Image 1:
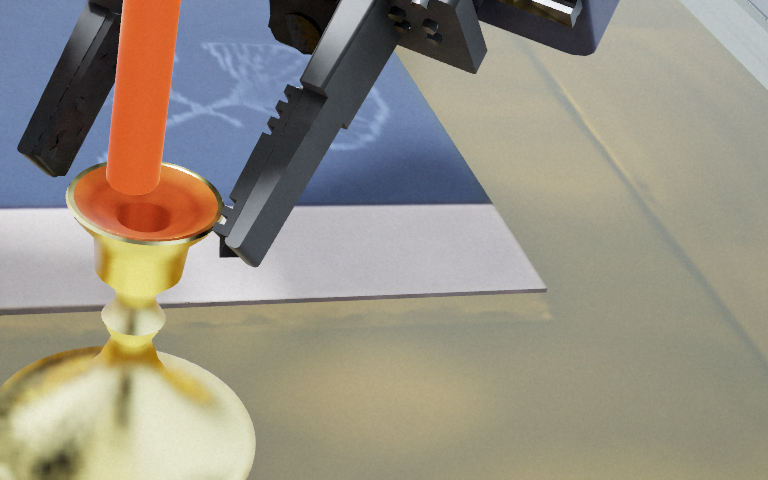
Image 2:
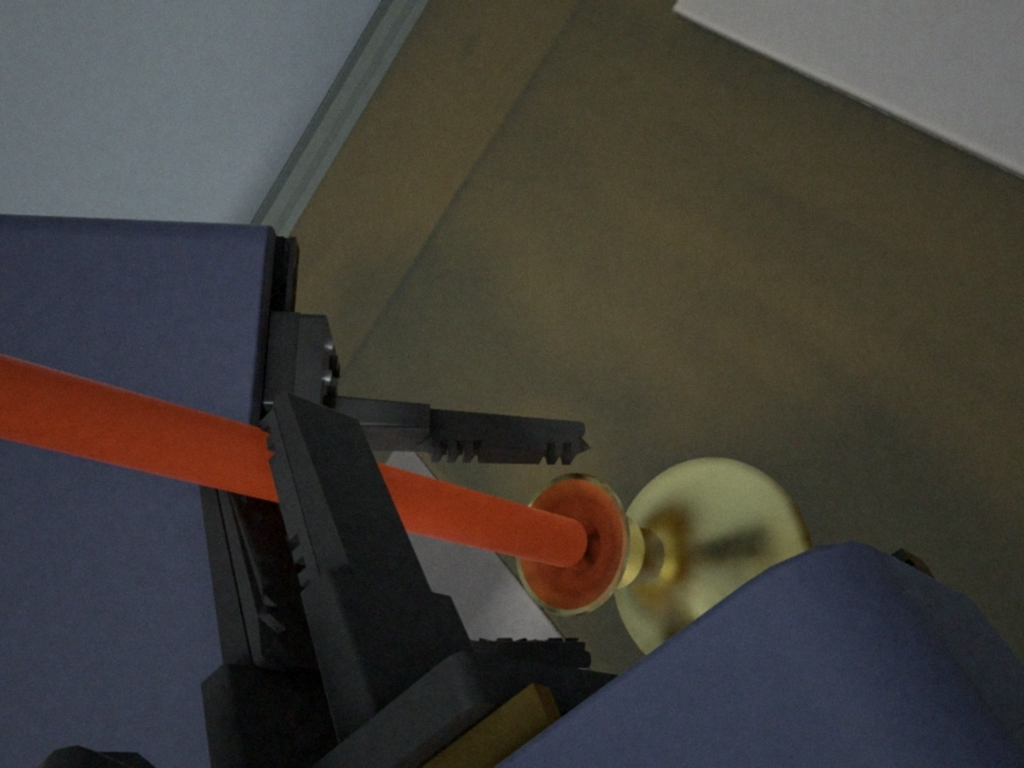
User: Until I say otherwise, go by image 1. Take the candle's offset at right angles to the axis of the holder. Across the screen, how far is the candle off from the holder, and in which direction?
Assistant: 3 mm to the left

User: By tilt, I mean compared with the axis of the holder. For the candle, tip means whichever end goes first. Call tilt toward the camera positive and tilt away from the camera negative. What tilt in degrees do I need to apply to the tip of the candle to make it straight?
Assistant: +3°

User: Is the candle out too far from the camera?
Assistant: No
